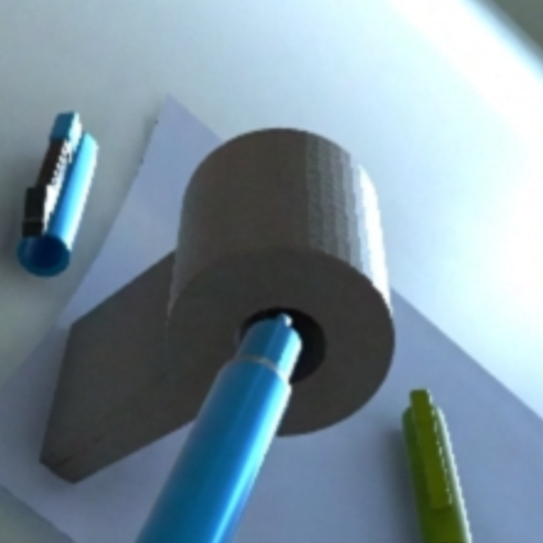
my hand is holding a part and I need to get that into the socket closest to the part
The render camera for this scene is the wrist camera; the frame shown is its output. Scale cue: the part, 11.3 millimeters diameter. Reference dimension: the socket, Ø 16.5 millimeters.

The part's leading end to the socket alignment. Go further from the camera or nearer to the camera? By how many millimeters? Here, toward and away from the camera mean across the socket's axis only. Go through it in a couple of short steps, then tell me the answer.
Leading end at [284, 318], socket at [280, 346]
Gap along the axis ≈ 12.8 mm
Pushed straight in, it lands at [284, 278]
Its miss has a component of 68.1 px nearer to the camera
Scale that way ≈ 4.84 px/mm
Offset = 68.1 / 4.84 = 14.1 mm
Final answer: Further, 14.1 mm
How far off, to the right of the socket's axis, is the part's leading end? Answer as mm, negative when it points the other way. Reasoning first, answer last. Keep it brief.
Leading end at [284, 318], socket at [280, 346]
Gap along the axis ≈ 12.8 mm
Pushed straight in, it lands at [284, 278]
Its miss has a component of 4.4 px to the right
Scale that way ≈ 5.74 px/mm
Offset = 4.4 / 5.74 = 0.8 mm
Final answer: +0.8
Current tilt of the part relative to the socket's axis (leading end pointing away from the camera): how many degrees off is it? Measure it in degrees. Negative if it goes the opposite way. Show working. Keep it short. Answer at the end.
Leading end at [284, 318]
50 mm back along its center line: [208, 489]
If it were straight, that would be at [286, 524]
The difference has a component of 29.4 px nearer to the camera
At about 5.88 px/mm, that's 29.4 / 5.88 = 5.0 mm
Its back end leans asin(5.0 / 50) = 6° that way, so its leading end points further from the camera
Final answer: +6
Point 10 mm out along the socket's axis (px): [280, 379]
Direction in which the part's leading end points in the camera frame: [0.19, -0.42, 0.89]
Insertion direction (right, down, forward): [-0.01, -0.52, 0.86]
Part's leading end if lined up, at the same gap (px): [280, 389]
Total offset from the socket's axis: 14.1 mm
